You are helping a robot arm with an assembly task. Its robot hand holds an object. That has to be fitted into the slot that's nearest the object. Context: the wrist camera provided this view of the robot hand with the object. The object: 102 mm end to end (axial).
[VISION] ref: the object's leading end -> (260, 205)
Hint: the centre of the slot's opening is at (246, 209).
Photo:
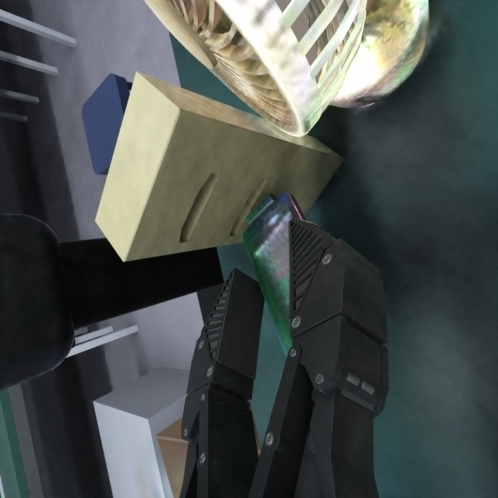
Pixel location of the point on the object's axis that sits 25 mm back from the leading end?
(271, 232)

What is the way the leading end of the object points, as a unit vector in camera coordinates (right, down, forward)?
[-0.30, -0.80, 0.52]

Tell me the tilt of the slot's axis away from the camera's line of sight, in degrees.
61

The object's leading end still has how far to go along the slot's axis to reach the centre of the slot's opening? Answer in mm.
6 mm

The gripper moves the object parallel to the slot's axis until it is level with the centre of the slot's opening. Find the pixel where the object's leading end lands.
(254, 200)

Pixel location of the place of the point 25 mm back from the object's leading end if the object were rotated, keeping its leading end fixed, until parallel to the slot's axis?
(283, 227)

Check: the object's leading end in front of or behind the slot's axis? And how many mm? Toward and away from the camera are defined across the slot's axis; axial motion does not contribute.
1 mm behind

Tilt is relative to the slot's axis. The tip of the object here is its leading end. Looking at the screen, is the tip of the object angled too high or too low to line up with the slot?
Too high

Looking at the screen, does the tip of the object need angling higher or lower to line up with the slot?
Lower

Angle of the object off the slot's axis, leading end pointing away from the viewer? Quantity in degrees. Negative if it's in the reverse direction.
12

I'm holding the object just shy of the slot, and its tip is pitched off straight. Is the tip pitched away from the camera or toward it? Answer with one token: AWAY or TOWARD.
AWAY
